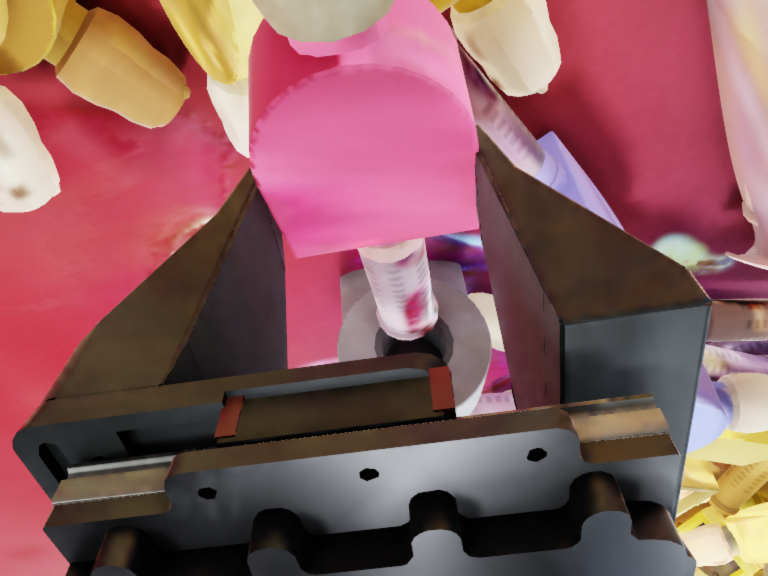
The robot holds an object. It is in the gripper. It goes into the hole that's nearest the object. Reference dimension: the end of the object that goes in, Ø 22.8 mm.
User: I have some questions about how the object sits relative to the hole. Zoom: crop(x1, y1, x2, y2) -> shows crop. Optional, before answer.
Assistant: crop(270, 160, 520, 410)
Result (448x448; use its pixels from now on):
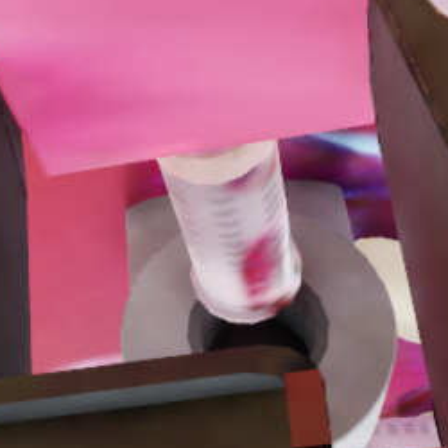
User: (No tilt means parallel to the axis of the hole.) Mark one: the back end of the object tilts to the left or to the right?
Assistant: left
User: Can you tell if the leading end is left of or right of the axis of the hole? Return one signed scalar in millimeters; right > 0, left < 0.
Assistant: -2
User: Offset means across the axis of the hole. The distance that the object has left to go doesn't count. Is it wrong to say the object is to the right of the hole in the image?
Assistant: Yes
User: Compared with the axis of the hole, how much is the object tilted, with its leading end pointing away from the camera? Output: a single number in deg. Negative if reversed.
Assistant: 1
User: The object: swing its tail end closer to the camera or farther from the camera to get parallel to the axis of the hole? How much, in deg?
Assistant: Farther, 1 degree
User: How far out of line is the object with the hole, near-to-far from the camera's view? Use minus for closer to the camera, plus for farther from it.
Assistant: +12 mm
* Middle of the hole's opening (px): (258, 329)
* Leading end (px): (247, 274)
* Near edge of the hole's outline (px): (259, 386)
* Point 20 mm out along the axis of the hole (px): (257, 290)
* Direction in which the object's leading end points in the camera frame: [0.13, 0.44, 0.89]
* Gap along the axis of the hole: 2 mm
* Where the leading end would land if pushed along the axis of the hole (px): (247, 278)
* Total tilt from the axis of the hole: 5 degrees
